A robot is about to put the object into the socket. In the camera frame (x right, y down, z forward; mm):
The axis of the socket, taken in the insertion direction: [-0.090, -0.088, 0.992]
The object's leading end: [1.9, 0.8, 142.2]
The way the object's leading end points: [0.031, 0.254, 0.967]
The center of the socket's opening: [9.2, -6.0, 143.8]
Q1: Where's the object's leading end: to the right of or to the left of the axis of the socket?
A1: Left

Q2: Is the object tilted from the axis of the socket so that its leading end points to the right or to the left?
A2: Right

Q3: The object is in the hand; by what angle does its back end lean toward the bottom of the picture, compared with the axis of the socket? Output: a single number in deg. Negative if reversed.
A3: -20

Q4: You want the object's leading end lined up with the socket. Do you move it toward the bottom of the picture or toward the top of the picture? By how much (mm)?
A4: 6.6 mm up
